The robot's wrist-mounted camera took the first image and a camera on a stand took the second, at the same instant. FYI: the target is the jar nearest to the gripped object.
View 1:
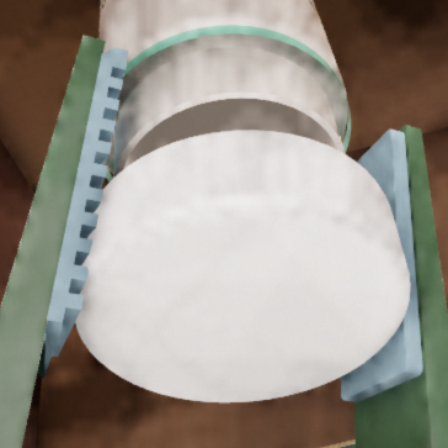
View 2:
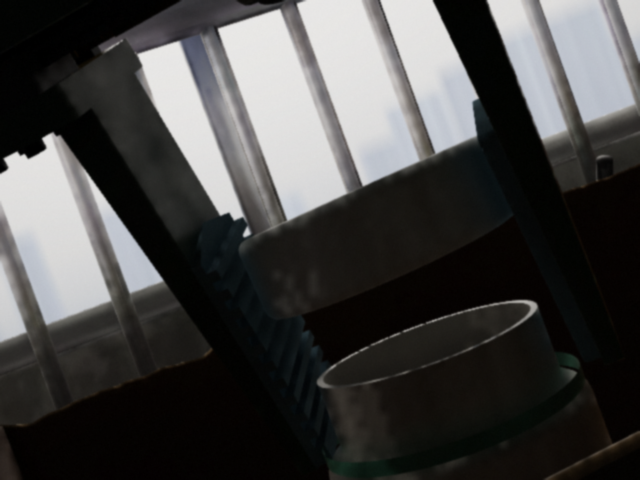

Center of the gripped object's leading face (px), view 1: (241, 242)
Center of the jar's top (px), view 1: (233, 186)
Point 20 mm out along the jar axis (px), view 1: (247, 271)
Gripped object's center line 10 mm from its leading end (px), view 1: (244, 290)
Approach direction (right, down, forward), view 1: [-0.17, -0.68, 0.72]
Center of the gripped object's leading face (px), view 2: (393, 265)
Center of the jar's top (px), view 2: (425, 342)
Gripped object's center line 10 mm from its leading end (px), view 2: (371, 216)
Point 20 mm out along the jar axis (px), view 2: (387, 241)
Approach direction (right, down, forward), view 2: [0.35, 0.94, 0.03]
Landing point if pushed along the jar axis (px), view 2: (421, 341)
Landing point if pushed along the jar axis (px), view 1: (232, 178)
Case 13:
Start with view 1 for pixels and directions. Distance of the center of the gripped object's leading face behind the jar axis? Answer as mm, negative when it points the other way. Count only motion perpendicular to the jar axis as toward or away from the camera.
-1.9
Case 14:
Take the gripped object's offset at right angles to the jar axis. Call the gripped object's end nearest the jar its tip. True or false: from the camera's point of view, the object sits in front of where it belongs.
True
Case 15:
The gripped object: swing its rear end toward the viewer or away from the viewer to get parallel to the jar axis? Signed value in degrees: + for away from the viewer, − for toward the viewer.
1
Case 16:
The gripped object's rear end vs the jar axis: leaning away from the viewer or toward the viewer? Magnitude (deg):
1° toward
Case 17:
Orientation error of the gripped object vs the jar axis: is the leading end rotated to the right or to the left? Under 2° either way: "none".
Right
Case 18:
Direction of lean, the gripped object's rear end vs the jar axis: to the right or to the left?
Left
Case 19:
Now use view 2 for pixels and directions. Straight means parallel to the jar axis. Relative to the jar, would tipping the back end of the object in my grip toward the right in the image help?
Yes
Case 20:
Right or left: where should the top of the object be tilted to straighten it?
right
